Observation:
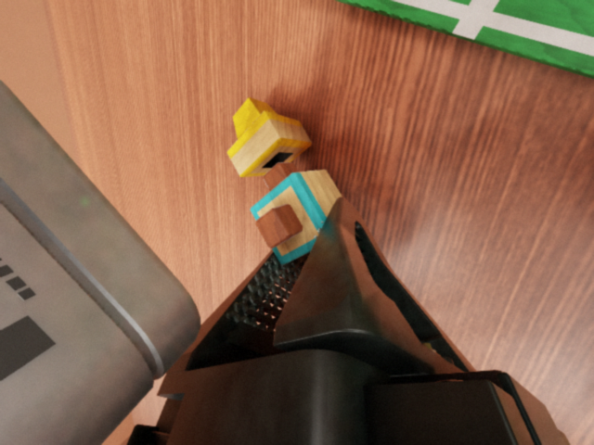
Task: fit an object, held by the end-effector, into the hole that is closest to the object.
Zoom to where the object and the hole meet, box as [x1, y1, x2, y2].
[210, 90, 370, 250]
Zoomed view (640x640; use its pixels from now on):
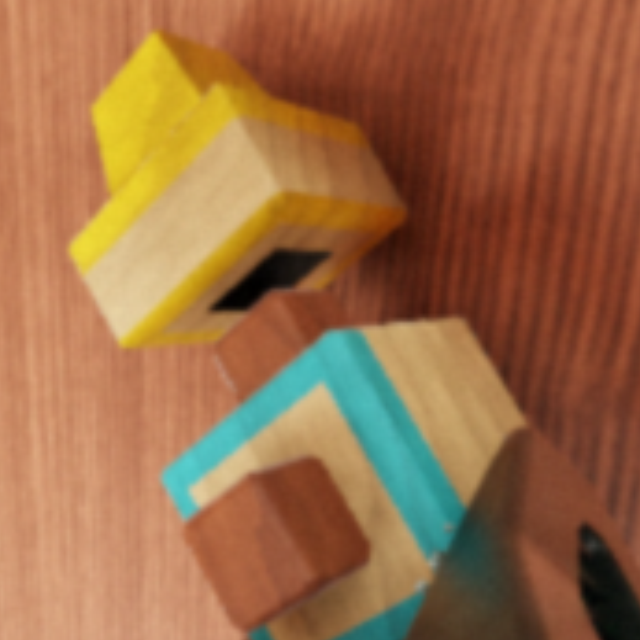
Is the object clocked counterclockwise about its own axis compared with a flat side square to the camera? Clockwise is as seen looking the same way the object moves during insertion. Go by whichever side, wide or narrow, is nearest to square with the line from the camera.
yes
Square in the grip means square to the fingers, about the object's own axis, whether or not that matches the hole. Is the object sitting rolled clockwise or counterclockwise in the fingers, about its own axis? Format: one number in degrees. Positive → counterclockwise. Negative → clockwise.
1.3
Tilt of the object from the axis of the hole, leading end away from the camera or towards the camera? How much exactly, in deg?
away, 0.5 degrees
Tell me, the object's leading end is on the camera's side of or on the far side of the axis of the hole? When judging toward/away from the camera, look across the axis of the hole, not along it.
camera's side
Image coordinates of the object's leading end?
[268, 314]
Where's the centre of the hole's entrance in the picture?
[271, 282]
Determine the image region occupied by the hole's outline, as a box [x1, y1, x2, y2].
[203, 248, 336, 313]
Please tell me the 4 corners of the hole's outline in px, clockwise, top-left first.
[203, 313], [276, 248], [336, 252], [266, 310]
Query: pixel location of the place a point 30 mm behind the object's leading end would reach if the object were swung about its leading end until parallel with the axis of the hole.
[384, 524]
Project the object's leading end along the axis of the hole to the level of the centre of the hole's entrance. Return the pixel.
[246, 274]
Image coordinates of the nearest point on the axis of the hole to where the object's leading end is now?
[292, 320]
